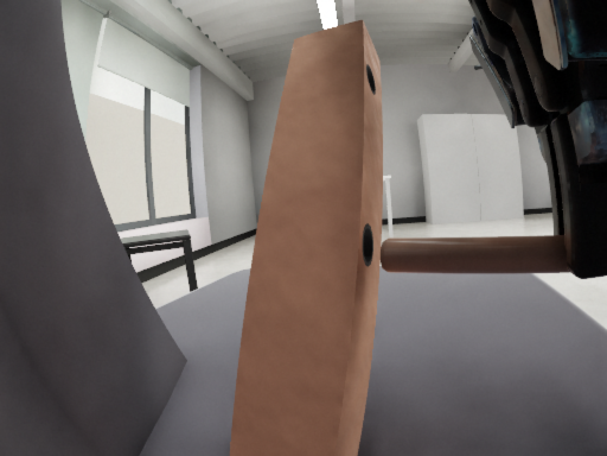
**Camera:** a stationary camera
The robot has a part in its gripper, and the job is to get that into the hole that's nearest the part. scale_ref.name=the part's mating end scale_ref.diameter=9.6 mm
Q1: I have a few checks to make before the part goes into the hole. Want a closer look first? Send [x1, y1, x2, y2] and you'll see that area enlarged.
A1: [350, 180, 540, 370]
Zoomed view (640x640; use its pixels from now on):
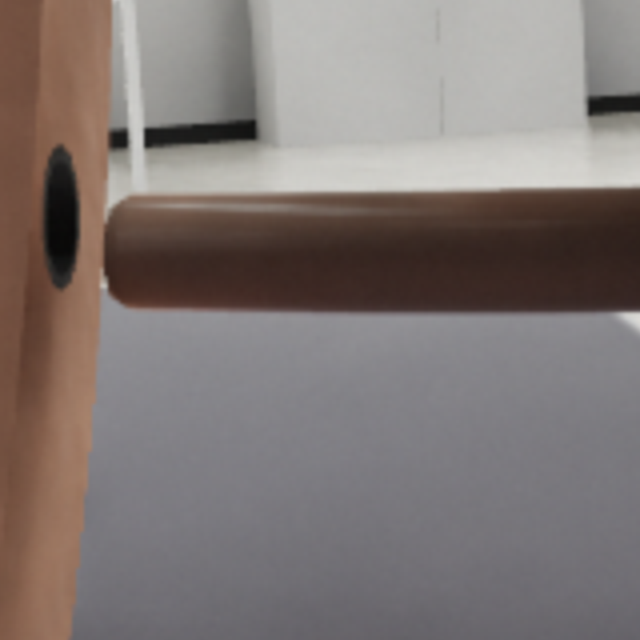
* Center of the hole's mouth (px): (62, 217)
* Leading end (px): (115, 251)
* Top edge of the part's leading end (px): (116, 193)
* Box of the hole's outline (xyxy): [46, 157, 76, 277]
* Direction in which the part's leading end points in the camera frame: [-0.86, 0.02, 0.51]
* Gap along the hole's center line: 5.7 mm
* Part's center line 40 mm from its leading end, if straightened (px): (595, 241)
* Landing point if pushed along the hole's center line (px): (49, 251)
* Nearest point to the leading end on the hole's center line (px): (125, 216)
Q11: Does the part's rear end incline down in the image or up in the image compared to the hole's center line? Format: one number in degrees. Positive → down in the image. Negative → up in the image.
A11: 0.9
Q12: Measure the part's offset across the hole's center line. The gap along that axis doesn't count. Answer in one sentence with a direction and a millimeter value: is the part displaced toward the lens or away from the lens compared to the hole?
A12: It is displaced 4.0 mm toward the lens.
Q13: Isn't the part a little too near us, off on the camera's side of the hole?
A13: Yes
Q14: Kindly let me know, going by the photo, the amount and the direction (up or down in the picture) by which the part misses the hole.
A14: Down, 2.9 mm
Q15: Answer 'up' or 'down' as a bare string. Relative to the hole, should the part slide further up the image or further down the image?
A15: up
